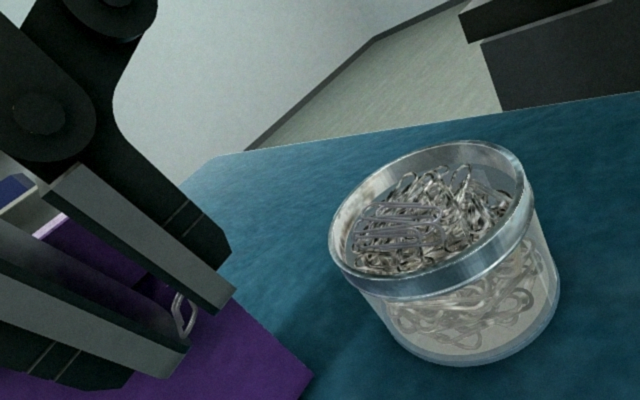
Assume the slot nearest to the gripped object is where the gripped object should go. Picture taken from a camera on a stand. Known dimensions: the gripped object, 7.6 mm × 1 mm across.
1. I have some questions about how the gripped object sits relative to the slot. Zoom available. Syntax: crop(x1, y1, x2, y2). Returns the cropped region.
crop(80, 220, 230, 370)
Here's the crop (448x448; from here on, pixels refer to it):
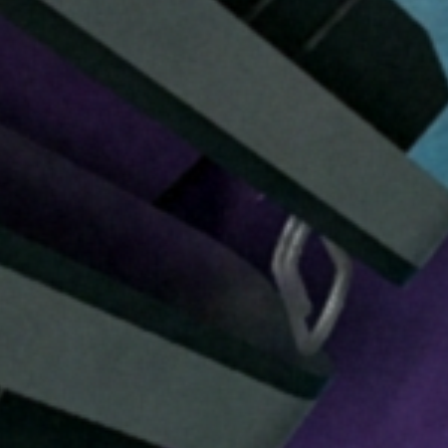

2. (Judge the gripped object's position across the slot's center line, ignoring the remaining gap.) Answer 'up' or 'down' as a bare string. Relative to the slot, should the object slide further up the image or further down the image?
up

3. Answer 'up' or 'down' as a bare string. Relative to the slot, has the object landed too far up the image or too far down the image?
down

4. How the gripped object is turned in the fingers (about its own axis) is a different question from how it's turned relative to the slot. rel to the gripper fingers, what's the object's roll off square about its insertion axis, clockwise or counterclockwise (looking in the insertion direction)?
counterclockwise

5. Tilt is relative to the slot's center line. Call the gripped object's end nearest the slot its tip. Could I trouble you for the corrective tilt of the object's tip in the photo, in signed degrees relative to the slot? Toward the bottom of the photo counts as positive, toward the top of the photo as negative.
-6°

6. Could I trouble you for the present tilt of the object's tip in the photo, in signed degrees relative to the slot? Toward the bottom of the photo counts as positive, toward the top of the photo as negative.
+6°

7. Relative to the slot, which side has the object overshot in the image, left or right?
Right

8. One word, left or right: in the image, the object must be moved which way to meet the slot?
left

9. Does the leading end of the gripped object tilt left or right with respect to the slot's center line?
Right

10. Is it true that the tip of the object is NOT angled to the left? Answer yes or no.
yes

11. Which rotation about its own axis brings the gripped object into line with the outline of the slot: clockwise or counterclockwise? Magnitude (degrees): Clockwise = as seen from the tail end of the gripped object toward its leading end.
20 deg clockwise

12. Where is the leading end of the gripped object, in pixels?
[293, 219]

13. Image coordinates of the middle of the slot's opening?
[212, 196]

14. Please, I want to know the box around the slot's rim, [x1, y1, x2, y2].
[118, 114, 298, 279]

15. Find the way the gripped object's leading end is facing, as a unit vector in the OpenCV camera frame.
[-0.46, 0.05, 0.88]

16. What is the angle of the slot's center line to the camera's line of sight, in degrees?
19

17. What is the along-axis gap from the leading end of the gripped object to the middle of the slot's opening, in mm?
0.9

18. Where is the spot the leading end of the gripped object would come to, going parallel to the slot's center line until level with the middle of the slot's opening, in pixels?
[291, 217]
